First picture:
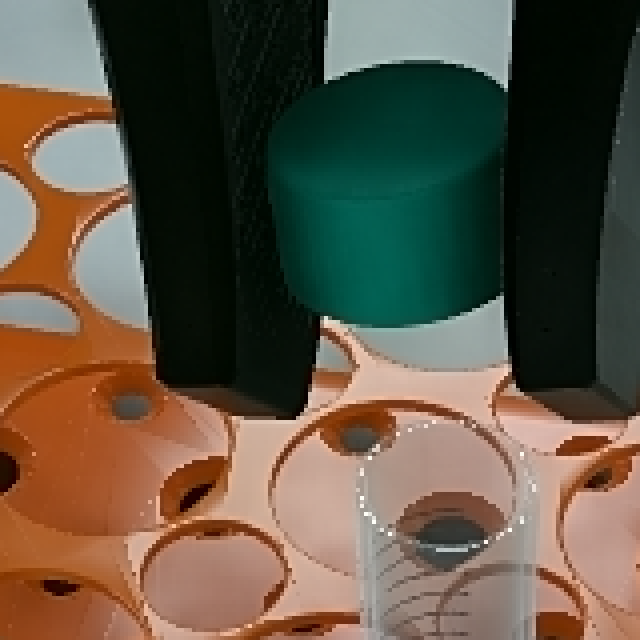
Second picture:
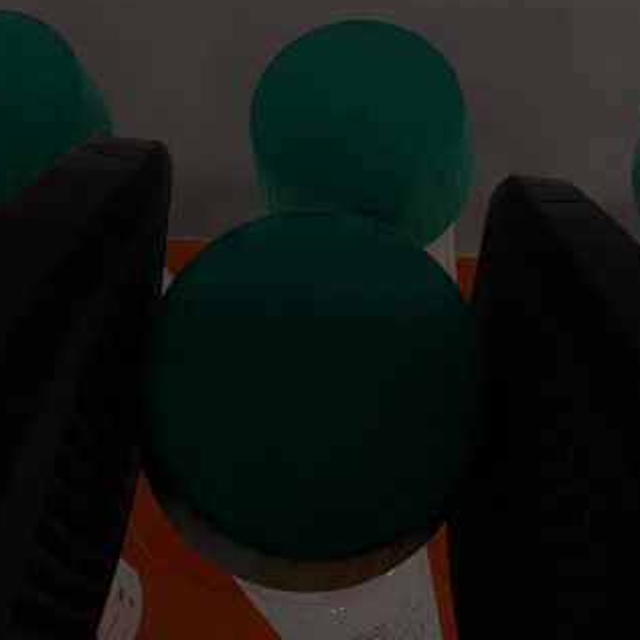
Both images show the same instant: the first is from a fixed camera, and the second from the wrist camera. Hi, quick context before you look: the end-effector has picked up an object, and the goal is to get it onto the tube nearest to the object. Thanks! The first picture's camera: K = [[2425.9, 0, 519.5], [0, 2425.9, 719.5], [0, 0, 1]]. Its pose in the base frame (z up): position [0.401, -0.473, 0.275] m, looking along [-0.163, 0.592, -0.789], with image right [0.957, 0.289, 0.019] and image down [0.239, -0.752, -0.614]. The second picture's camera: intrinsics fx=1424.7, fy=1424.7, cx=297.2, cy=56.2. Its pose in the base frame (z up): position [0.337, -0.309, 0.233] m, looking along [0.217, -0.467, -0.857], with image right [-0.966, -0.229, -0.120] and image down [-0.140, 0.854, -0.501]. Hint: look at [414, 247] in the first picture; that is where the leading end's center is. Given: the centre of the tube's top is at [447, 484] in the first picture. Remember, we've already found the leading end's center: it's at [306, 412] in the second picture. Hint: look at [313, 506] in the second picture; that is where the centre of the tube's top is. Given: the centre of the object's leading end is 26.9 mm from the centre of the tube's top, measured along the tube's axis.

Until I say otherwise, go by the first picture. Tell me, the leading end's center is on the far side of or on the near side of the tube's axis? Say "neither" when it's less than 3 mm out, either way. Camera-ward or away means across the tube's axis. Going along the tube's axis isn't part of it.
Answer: neither

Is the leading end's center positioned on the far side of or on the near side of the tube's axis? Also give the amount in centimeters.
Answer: Far side, 0.06 cm

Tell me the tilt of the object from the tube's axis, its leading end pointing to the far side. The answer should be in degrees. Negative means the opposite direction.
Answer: -6

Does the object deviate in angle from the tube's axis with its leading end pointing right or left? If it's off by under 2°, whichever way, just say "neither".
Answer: Right
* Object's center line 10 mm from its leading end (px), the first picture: [392, 140]
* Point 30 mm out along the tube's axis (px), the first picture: [445, 222]
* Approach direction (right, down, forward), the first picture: [-0.02, 0.61, 0.79]
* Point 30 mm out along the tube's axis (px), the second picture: [259, 393]
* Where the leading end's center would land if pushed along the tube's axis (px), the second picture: [345, 510]
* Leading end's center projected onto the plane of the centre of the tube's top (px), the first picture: [419, 480]

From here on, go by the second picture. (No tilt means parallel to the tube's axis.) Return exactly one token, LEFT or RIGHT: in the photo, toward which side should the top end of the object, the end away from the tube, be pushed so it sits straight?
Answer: LEFT

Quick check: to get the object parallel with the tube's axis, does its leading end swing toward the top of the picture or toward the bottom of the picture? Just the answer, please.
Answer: Down

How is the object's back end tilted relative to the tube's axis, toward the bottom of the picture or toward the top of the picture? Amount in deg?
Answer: Down, 5°
